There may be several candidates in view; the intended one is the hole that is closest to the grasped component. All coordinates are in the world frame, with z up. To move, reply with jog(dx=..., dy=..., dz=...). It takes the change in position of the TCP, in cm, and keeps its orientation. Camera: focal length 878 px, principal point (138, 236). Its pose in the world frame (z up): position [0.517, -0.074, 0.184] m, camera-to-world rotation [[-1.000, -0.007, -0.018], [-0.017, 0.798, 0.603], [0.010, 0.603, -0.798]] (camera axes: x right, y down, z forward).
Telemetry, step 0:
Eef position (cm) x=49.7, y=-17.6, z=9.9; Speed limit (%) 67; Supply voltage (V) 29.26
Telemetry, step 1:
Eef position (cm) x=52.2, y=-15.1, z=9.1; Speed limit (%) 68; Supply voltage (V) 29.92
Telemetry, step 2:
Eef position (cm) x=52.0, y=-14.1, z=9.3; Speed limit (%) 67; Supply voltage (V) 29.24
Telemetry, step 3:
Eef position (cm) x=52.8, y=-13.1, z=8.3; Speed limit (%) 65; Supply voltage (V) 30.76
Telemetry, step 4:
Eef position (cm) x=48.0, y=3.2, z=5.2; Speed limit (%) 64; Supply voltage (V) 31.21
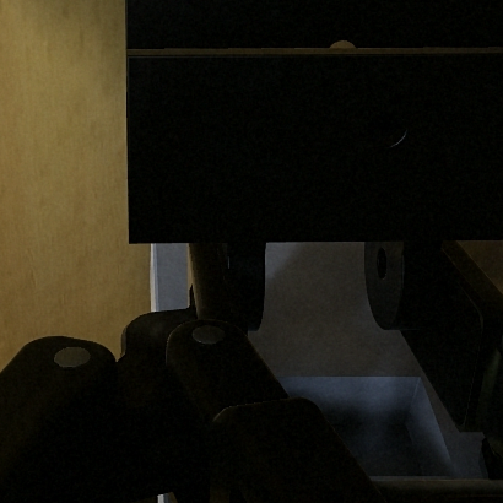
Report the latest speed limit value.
64%

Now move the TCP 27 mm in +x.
jog(dx=2.7, dy=0.0, dz=0.0)
